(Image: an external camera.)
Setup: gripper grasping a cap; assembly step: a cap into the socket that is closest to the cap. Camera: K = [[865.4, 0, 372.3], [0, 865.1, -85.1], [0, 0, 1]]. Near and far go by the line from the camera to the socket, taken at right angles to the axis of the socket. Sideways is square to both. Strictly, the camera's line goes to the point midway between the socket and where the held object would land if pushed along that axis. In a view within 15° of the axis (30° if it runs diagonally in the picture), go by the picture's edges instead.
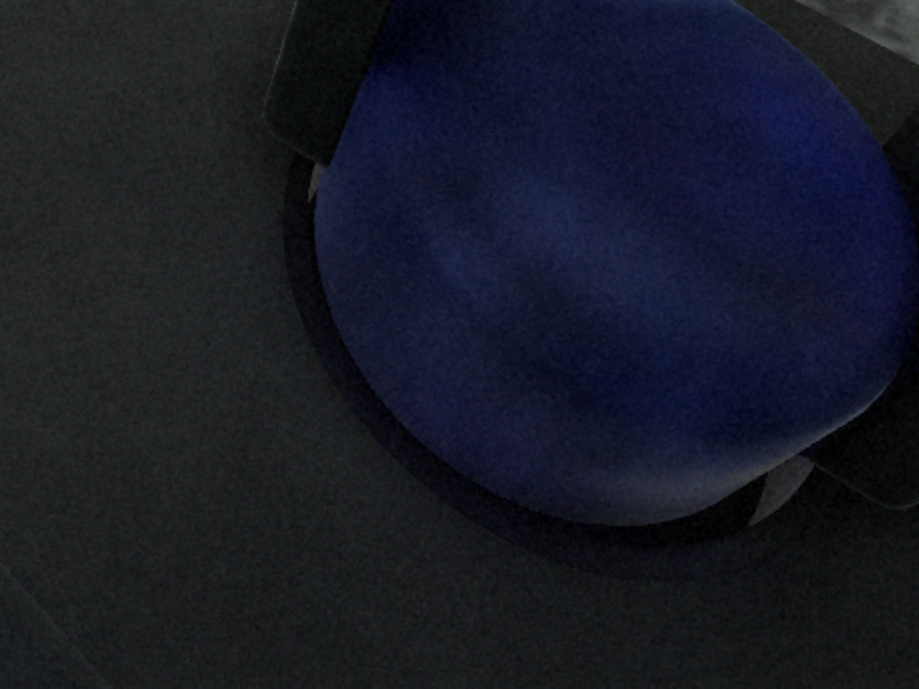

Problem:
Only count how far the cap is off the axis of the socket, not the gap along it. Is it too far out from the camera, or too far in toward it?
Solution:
Too far in toward the camera, 3.8 mm.
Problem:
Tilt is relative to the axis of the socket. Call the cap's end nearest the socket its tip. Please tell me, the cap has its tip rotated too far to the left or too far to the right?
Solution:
Too far to the left.
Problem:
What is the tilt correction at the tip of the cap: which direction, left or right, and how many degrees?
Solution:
Right, 2.6°
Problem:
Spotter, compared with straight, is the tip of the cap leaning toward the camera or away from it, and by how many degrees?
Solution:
Away from the camera, 3.2°
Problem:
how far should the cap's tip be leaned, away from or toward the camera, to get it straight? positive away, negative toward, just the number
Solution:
-3.2°
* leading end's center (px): [555, 243]
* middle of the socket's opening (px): [568, 241]
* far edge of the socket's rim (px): [648, 102]
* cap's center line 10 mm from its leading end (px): [606, 168]
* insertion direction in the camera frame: [-0.23, 0.81, 0.54]
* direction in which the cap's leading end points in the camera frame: [-0.24, 0.76, 0.60]
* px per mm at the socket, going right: 12.9
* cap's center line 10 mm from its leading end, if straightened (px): [603, 160]
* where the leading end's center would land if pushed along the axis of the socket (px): [542, 266]
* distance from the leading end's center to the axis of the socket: 3.9 mm
